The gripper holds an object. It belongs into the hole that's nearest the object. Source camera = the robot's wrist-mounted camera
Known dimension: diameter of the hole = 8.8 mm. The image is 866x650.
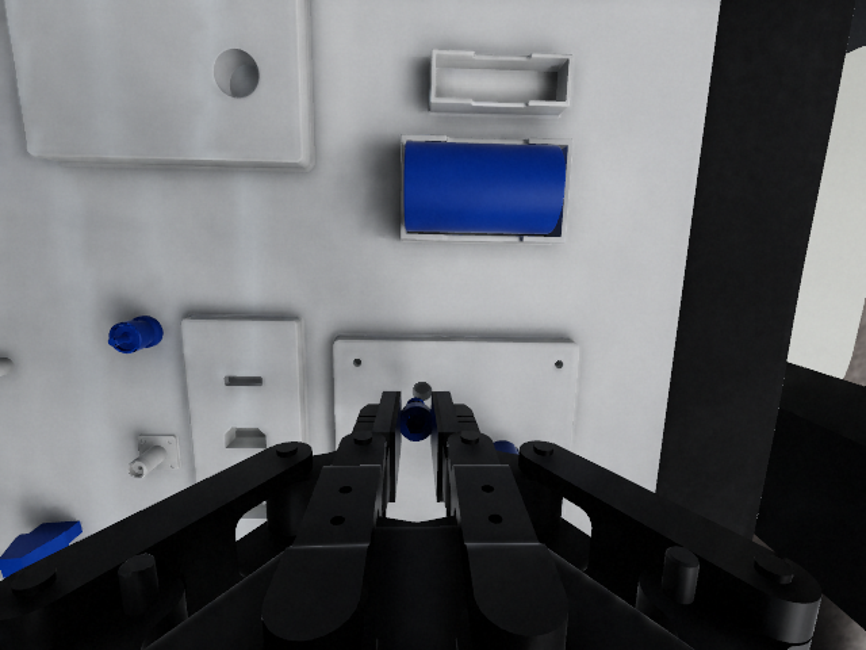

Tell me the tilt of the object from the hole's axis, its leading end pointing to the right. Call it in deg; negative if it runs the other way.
-1
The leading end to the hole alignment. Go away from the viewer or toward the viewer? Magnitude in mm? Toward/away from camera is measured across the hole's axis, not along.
Toward, 1.8 mm
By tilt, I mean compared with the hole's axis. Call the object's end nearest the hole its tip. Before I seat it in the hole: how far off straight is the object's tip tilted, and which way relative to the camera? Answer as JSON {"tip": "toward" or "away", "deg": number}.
{"tip": "away", "deg": 10}
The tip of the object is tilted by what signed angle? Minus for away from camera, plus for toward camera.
-10°
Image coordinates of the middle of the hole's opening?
(422, 391)
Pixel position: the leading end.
(415, 406)
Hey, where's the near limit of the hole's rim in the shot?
(422, 382)
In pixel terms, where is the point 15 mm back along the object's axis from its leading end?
(415, 415)
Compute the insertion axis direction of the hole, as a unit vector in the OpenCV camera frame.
[-0.03, -0.19, 0.98]
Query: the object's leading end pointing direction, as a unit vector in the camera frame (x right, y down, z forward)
[-0.05, -0.02, 1.00]
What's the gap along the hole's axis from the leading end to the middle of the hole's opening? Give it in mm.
13.5 mm
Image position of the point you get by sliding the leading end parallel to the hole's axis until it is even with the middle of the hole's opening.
(415, 395)
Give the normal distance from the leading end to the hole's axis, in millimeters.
3.3 mm
